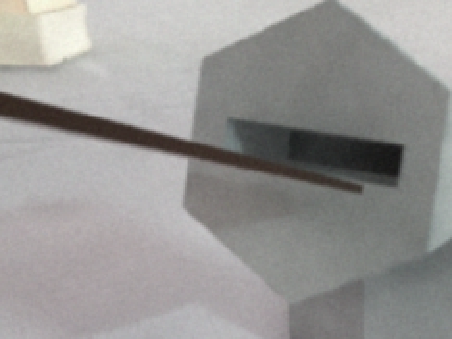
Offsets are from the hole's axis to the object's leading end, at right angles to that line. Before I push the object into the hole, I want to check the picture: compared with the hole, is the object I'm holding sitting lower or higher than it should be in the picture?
lower
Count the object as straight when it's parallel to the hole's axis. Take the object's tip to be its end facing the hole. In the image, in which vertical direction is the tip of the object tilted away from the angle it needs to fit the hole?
Down
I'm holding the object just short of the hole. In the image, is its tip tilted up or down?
Down
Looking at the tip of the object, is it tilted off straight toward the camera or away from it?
Toward
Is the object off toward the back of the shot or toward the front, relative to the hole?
Toward the back
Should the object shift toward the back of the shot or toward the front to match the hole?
Toward the front
